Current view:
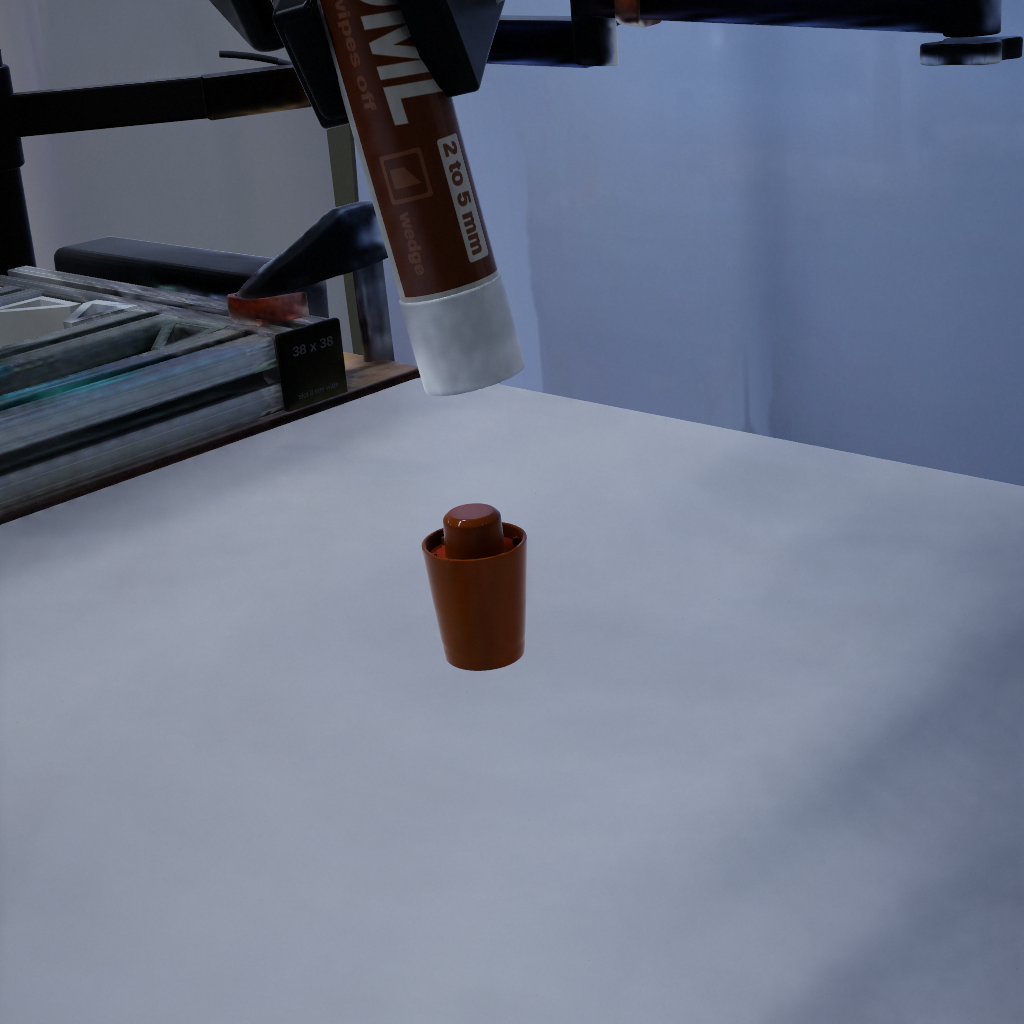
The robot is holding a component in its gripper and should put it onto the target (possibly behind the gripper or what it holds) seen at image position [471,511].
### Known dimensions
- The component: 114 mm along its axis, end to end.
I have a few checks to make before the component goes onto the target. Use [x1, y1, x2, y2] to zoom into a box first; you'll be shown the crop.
[240, 120, 660, 540]
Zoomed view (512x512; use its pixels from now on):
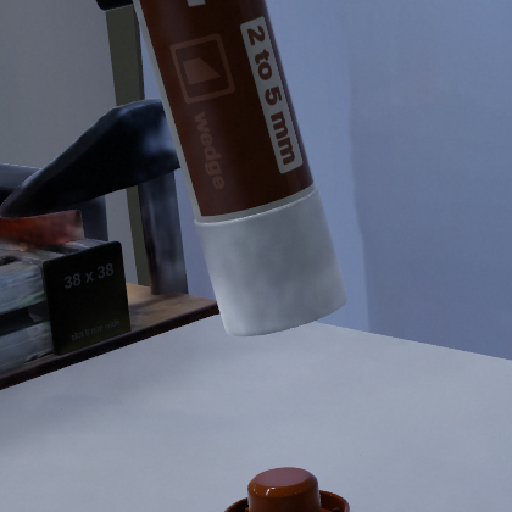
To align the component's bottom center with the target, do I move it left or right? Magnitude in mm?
3 mm left
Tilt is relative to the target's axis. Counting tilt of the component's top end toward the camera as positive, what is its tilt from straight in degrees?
-3°
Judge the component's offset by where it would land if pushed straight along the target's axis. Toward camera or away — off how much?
1 mm away from the camera.
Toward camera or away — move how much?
1 mm toward the camera.
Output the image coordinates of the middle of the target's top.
[281, 476]
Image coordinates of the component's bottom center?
[287, 315]
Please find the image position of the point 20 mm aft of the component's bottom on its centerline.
[249, 179]
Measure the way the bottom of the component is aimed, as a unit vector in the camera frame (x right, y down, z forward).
[0.26, 0.92, 0.31]
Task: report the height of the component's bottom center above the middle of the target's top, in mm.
24
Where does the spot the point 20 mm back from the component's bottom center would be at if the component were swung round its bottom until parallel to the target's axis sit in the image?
[274, 176]
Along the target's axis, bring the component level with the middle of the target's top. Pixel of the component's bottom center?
[301, 472]
